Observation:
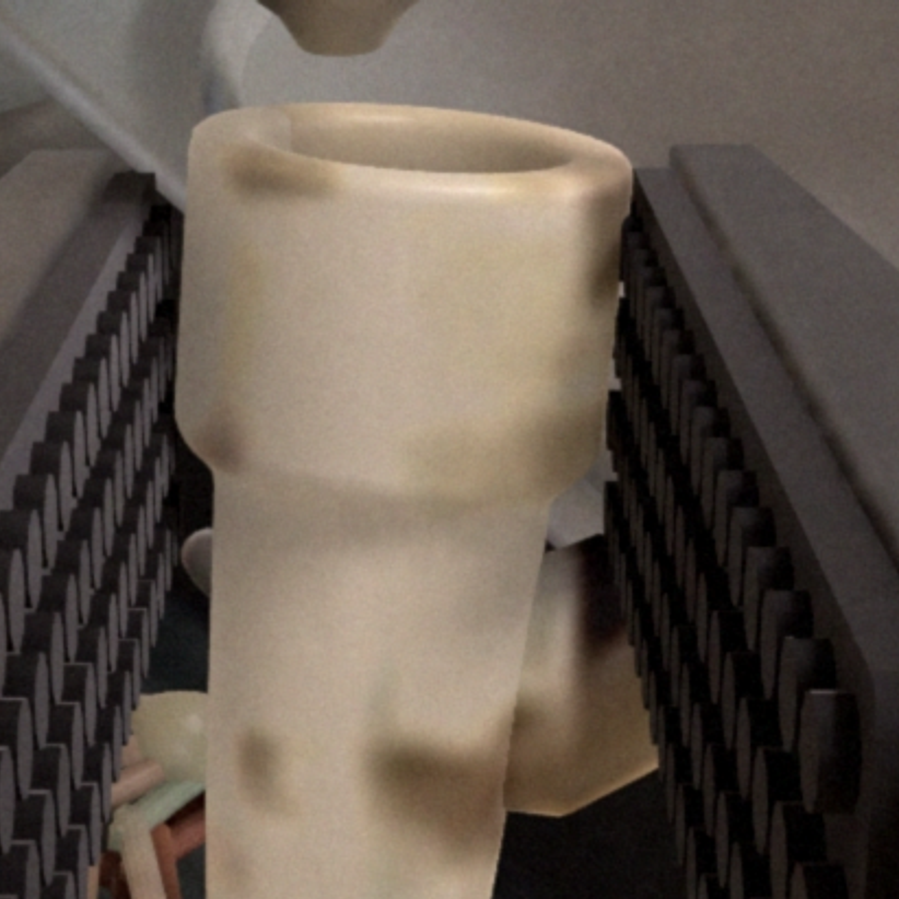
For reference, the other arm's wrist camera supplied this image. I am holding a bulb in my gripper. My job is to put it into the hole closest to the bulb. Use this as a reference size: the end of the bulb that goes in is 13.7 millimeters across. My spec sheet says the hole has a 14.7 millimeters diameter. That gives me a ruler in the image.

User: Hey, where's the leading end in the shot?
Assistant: [341, 47]
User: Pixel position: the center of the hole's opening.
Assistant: [411, 138]
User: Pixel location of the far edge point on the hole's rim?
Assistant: [411, 112]
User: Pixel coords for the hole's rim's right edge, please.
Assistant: [570, 150]
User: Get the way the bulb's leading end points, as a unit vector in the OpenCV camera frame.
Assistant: [0.03, 0.87, 0.50]
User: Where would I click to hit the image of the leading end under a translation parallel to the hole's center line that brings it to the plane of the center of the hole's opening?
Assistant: [333, 147]
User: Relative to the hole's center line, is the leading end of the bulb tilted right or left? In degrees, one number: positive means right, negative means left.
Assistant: 5
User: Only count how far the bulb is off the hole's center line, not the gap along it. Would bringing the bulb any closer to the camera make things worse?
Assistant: Yes
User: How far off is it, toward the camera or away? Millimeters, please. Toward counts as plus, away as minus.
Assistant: +4.2 mm
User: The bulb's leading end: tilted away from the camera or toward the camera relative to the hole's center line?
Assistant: away
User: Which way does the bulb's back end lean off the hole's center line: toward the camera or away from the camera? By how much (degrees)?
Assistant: 9° toward
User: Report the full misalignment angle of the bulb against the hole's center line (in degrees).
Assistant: 11
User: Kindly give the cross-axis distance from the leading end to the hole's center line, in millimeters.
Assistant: 5.6
